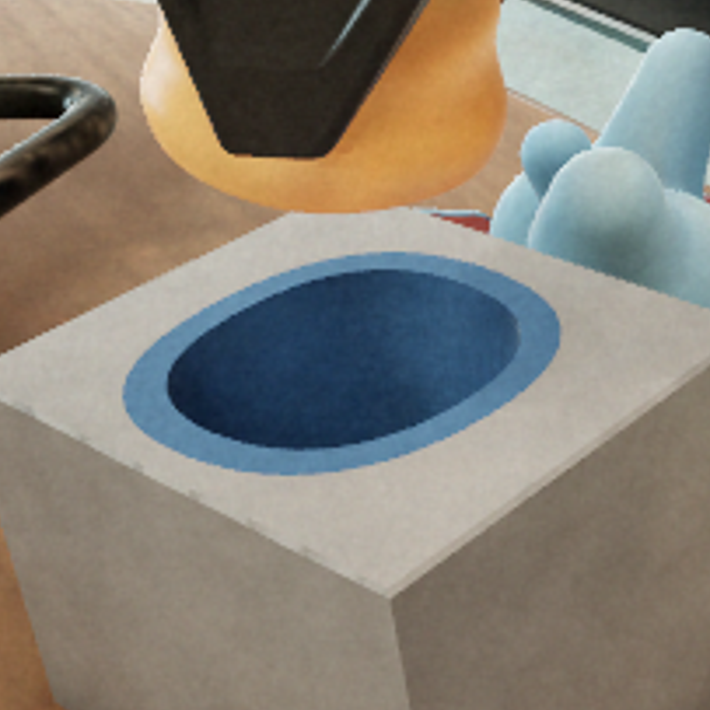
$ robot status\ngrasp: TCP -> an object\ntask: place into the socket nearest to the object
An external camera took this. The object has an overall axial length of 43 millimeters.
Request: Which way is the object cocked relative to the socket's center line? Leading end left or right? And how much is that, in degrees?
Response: 10.5 degrees left
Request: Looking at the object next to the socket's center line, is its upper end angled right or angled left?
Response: Right
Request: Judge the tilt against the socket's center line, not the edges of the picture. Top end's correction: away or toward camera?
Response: away
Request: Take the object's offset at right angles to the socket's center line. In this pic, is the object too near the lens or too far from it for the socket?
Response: Too far
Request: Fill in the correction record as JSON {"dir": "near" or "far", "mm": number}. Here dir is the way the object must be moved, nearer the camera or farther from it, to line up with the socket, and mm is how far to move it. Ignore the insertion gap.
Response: {"dir": "near", "mm": 2.9}
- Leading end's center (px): [329, 131]
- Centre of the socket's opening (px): [347, 352]
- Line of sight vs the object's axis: 59.6 degrees
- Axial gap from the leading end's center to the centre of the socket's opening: 27.0 mm
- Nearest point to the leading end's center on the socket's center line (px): [308, 145]
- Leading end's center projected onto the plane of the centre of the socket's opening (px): [366, 336]
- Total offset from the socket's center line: 3.8 mm
